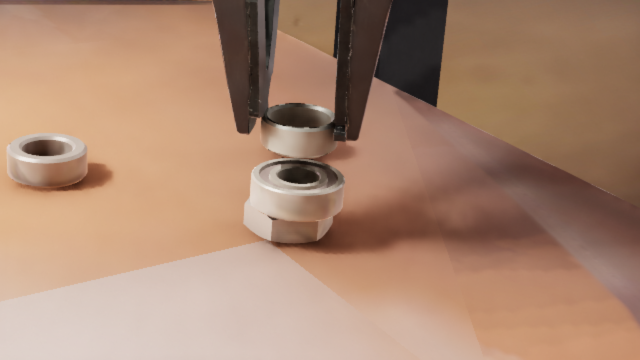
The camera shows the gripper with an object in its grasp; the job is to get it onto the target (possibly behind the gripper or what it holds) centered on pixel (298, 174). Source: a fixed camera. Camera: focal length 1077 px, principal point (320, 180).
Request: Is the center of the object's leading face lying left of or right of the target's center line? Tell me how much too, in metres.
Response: Left, 0.0004 m
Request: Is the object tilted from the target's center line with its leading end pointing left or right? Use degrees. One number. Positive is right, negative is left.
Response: 0
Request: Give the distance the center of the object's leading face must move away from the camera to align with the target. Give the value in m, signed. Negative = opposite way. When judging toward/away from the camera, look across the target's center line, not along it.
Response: -0.0014
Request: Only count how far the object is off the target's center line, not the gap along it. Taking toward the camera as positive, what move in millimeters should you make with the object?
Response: 1.4 mm
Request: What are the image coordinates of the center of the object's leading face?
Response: (298, 144)
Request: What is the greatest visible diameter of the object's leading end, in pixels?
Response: 77 px
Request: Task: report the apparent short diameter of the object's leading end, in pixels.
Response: 29 px
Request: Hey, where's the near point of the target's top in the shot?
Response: (297, 192)
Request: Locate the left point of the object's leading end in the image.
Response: (260, 141)
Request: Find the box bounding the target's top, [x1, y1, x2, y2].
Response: [251, 157, 345, 193]
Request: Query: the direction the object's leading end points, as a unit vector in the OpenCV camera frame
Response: [-0.07, 0.91, 0.40]
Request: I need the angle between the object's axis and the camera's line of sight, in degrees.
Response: 68 degrees
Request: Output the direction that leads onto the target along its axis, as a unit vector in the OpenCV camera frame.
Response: [-0.06, 0.92, 0.38]
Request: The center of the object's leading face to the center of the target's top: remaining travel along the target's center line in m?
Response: 0.0068 m
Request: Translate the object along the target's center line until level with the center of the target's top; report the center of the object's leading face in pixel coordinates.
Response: (297, 171)
